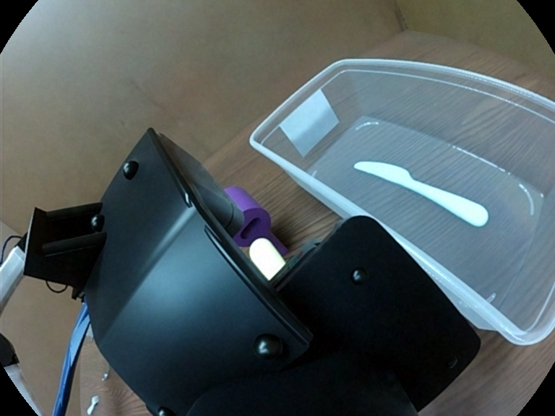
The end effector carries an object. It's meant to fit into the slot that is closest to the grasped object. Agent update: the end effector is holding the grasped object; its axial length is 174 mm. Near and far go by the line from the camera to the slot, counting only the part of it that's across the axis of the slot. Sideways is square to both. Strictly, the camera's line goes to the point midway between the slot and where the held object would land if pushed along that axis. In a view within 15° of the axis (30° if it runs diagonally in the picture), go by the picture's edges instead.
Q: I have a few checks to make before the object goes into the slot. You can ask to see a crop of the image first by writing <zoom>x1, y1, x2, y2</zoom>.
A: <zoom>200, 190, 300, 290</zoom>
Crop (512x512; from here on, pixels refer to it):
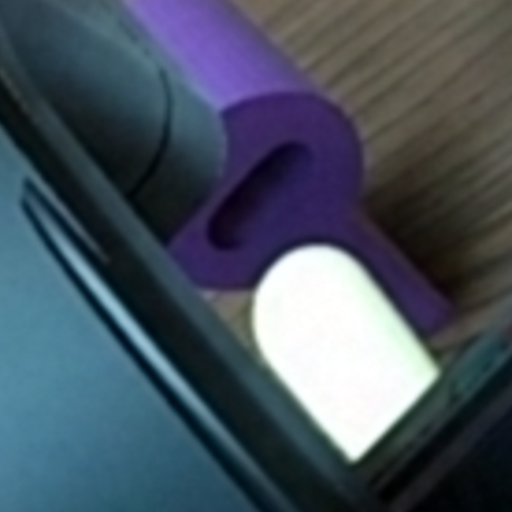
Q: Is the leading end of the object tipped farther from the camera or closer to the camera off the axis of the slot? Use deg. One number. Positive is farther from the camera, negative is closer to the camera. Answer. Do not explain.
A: -1
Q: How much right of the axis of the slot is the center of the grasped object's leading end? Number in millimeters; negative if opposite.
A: -5.5
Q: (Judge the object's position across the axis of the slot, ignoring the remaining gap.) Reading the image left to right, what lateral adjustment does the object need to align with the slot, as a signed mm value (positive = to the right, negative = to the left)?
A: +5.5 mm
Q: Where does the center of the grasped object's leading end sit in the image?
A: (280, 271)
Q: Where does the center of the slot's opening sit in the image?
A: (260, 197)
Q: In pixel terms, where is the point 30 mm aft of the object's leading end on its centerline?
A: (366, 377)
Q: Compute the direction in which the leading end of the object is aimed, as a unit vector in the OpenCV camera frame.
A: [-0.52, -0.45, 0.73]
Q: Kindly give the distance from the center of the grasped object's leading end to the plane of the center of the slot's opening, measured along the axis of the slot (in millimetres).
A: 21.5 mm
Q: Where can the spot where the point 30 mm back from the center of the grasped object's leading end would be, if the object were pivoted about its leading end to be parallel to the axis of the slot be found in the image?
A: (362, 376)
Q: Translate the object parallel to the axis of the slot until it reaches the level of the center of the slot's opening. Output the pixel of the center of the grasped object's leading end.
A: (232, 207)
